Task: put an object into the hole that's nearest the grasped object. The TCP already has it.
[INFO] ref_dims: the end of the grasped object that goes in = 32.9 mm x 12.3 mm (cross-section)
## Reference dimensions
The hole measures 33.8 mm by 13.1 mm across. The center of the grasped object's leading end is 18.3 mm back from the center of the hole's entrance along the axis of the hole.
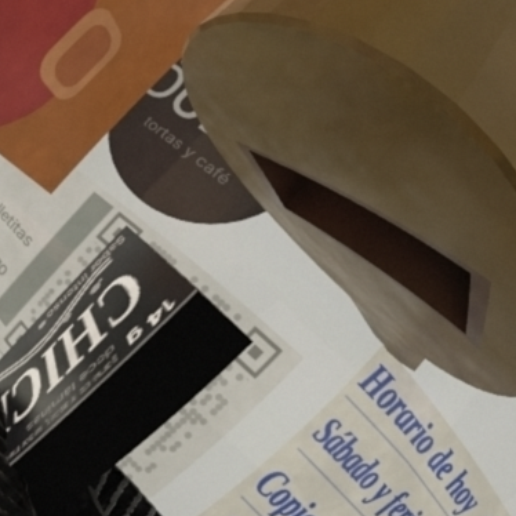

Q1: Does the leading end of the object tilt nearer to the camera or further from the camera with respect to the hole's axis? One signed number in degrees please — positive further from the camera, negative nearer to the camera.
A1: +1
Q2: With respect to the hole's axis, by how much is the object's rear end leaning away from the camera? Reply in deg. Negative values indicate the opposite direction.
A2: -1
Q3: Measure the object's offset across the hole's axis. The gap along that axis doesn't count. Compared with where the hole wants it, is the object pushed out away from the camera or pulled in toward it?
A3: Pushed out
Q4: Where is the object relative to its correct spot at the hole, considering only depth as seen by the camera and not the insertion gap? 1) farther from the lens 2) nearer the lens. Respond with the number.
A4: 1
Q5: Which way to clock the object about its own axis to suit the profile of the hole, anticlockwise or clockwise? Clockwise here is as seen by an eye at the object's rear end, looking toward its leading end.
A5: clockwise
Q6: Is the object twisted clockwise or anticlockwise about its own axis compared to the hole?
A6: anticlockwise
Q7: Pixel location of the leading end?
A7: (183,270)
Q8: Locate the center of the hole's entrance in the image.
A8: (354,230)
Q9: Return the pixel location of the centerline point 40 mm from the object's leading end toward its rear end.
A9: (20,430)
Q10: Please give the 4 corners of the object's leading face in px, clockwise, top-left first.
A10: (131,220), (172,260), (201,287), (253,341)
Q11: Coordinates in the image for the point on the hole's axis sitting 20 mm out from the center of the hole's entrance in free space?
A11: (241,351)
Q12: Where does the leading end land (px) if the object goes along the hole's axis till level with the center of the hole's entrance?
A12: (260,188)
